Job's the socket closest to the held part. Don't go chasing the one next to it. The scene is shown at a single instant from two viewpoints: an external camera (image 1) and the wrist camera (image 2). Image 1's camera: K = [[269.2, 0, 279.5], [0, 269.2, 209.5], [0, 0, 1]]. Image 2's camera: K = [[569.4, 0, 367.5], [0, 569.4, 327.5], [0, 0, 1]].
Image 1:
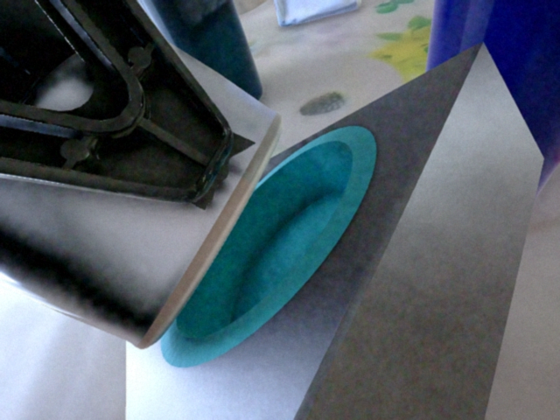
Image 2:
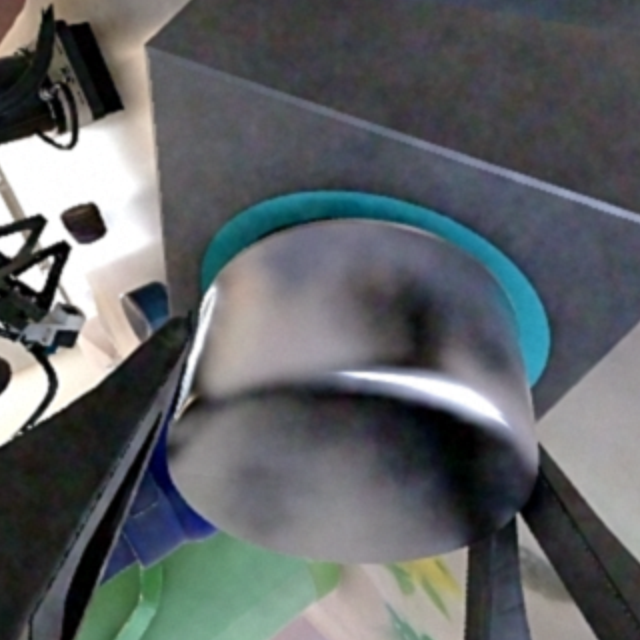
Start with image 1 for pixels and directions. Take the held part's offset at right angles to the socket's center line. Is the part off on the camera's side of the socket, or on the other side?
the camera's side

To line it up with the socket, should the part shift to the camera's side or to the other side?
the other side

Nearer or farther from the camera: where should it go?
farther

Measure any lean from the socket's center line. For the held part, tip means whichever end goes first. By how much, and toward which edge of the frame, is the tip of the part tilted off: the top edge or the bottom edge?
11° toward the top edge

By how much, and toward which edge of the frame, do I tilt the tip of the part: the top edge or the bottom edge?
11° toward the bottom edge

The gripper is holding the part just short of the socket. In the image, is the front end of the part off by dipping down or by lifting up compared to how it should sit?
up

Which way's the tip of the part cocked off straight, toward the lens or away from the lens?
Toward

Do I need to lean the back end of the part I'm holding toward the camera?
Yes.

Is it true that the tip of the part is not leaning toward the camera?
No

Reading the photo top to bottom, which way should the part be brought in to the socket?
Toward the top

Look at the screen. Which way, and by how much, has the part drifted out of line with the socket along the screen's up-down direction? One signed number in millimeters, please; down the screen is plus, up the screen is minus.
+7.2 mm
